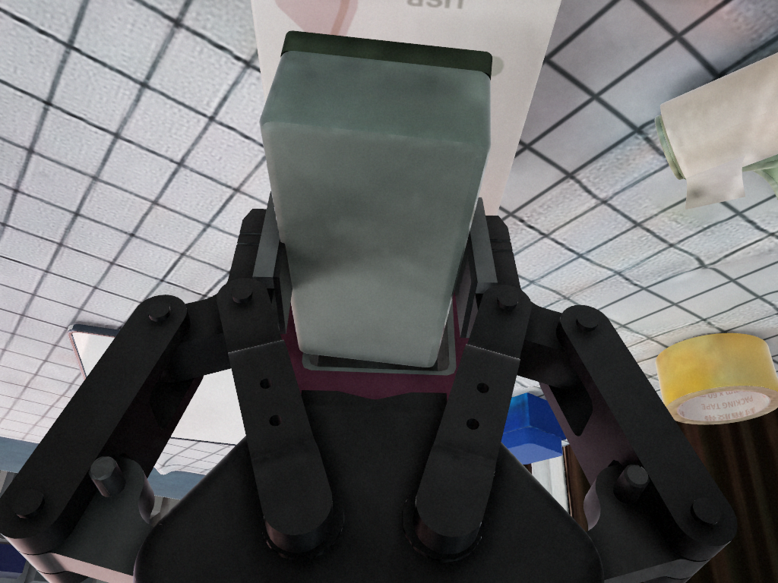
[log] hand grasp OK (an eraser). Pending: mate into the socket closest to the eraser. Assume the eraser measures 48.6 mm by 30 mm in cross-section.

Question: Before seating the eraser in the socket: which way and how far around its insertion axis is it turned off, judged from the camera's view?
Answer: clockwise 5°

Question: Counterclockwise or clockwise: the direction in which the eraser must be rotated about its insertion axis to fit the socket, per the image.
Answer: counterclockwise

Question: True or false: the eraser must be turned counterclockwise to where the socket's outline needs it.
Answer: True

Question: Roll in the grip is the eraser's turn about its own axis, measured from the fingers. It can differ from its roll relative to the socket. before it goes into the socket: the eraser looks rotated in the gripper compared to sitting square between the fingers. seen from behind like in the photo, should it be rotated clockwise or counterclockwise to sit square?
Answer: counterclockwise

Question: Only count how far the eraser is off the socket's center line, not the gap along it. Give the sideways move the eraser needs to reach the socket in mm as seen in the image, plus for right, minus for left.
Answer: +3.4 mm

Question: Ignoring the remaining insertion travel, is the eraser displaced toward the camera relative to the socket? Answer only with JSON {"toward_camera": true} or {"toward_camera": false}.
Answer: {"toward_camera": false}
